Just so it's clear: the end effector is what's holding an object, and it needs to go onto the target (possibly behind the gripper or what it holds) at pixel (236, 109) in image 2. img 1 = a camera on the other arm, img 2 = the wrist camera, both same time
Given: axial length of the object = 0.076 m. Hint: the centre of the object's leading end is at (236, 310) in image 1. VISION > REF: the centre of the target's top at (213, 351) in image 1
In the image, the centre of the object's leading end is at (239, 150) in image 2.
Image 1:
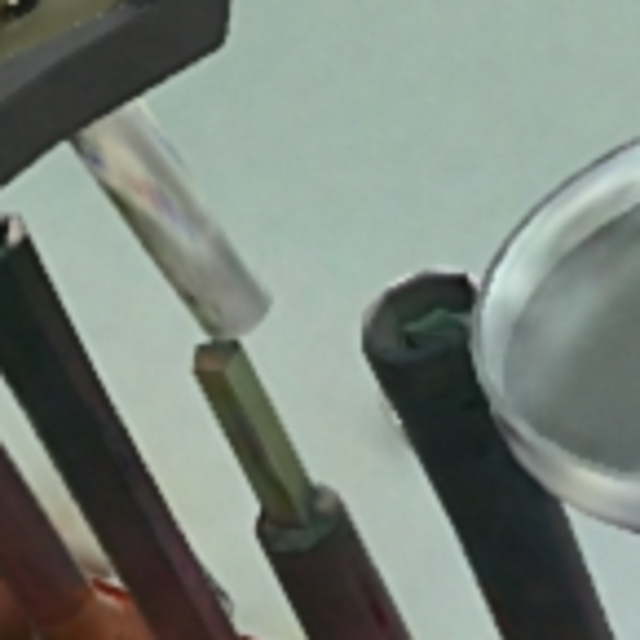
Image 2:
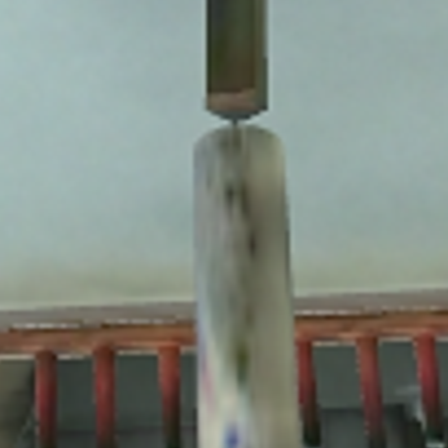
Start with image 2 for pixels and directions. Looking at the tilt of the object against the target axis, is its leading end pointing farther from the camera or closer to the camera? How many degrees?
farther, 7°
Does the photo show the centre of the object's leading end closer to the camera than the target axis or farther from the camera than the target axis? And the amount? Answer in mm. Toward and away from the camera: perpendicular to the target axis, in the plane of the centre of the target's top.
farther, 7 mm
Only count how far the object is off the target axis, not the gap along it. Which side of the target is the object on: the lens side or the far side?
the far side
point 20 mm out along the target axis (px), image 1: (165, 258)
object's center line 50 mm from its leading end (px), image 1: (83, 89)
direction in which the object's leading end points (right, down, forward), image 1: [0.50, 0.62, 0.60]
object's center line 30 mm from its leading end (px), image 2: (246, 359)
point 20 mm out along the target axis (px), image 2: (241, 257)
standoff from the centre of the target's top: 2 mm
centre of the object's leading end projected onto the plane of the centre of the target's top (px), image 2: (238, 135)
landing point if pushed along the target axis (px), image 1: (241, 320)
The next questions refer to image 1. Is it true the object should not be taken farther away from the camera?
Yes
